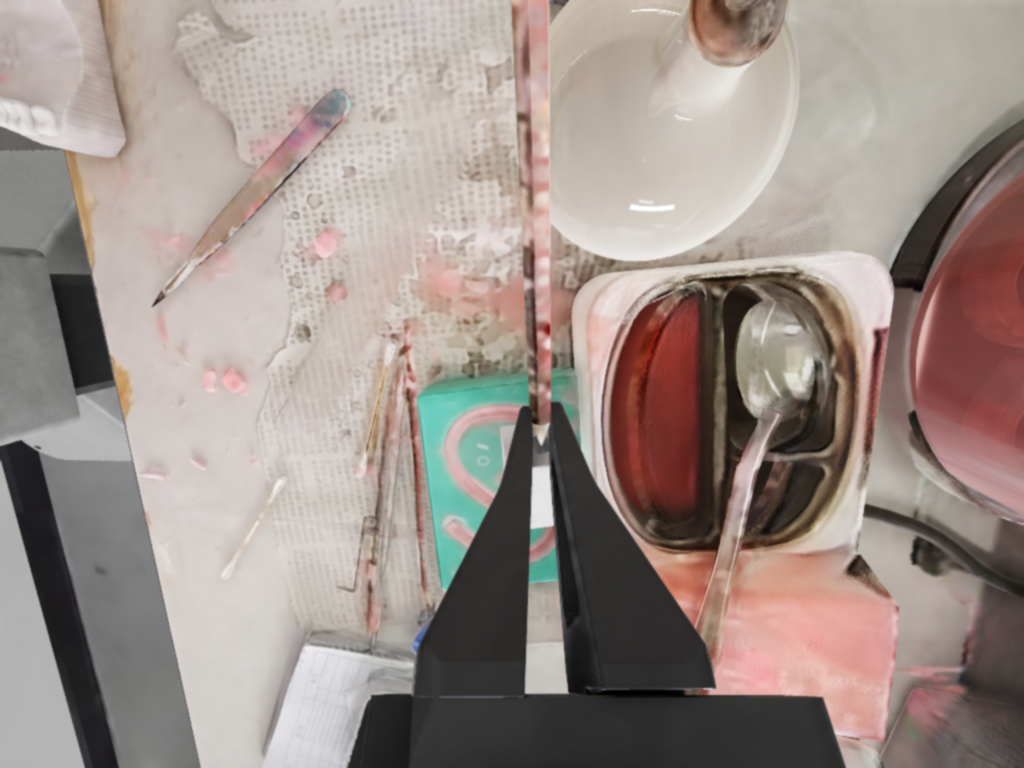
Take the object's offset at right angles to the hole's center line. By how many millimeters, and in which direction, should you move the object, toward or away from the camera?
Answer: 6.3 mm away from the camera
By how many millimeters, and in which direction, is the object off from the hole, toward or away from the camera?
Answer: 6.3 mm toward the camera
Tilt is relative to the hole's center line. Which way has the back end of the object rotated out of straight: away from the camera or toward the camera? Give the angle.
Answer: Away from the camera, 5.5°
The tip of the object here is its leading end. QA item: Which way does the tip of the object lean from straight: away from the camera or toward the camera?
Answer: The tip leans 5.5° toward the camera.
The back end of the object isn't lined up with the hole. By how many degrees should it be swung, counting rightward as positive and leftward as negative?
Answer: +1.6°
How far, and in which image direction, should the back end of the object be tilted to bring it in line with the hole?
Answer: 1.6° to the right
